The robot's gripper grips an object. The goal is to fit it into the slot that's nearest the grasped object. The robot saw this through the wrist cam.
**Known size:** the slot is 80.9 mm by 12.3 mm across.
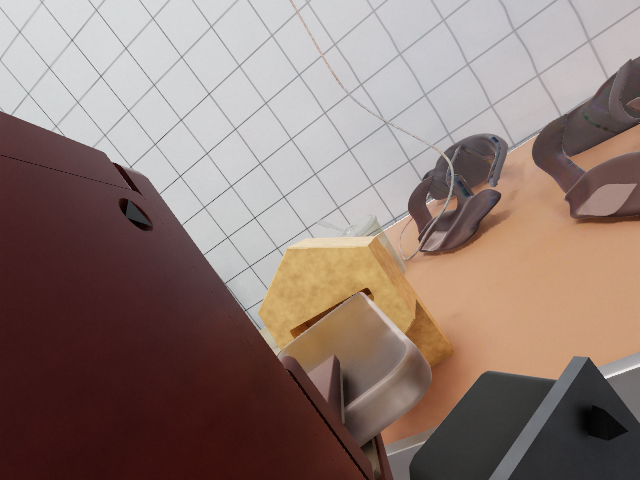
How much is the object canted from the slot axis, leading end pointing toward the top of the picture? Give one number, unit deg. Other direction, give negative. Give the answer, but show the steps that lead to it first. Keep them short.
Leading end at [323, 325]
50 mm back along its center line: [323, 343]
If it were straight, that would be at [301, 357]
The difference has a component of 14.9 px toward the top of the picture
At about 1.5 px/mm, that's 14.9 / 1.5 = 9.9 mm
Its back end leans asin(9.9 / 50) = 11° that way, so its leading end points toward the bottom of the picture
Answer: -11
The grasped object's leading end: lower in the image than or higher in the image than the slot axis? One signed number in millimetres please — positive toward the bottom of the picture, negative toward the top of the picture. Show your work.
Leading end at [323, 325], slot at [330, 316]
Gap along the axis ≈ 19.7 mm
Pushed straight in, it lands at [330, 316]
Its miss has a component of 0.4 px toward the bottom of the picture
Scale that way ≈ 1.15 px/mm
Offset = 0.4 / 1.15 = 0.3 mm
Answer: +0.3
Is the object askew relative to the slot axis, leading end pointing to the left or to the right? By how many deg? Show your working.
Leading end at [323, 325]
50 mm back along its center line: [323, 343]
If it were straight, that would be at [301, 357]
The difference has a component of 20.2 px to the right
At about 1.55 px/mm, that's 20.2 / 1.55 = 13.0 mm
Its back end leans asin(13.0 / 50) = 15° that way, so its leading end points to the left
Answer: 15° left
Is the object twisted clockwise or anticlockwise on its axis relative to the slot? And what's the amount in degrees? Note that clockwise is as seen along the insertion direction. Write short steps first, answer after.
Across its leading end, its midline runs from [289, 351] to [357, 300]
Matched to the slot, that would run from [287, 348] to [359, 303]
So it's rolled about 4° anticlockwise
Answer: 4° anticlockwise
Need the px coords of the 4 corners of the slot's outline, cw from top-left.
[289, 330], [367, 286], [376, 299], [296, 342]
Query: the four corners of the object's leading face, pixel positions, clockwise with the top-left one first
[285, 345], [353, 294], [361, 306], [293, 357]
